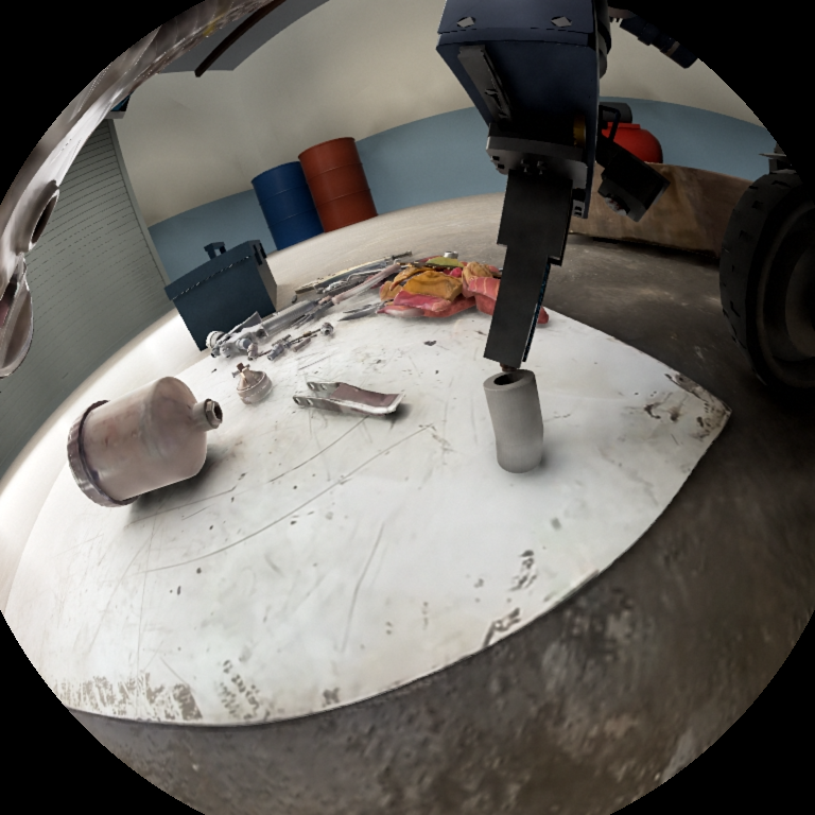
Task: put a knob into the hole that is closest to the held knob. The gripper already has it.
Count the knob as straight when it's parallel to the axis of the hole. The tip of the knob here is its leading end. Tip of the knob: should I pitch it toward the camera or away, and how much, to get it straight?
Away, 8°
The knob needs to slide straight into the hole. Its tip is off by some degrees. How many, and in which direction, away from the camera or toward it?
8 degrees, toward the camera.
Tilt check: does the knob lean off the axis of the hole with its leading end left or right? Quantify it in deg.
left, 11 deg
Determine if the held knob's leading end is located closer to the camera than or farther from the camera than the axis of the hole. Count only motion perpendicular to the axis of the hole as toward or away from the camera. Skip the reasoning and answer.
farther
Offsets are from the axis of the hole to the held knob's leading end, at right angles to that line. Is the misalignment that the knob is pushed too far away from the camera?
Yes
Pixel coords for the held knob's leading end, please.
(509, 370)
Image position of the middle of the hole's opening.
(508, 378)
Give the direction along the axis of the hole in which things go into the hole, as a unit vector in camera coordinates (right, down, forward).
[0.31, 0.89, 0.33]
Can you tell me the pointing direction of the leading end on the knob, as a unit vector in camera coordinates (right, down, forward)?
[0.10, 0.96, 0.25]
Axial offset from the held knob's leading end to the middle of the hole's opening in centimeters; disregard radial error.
0.20 cm
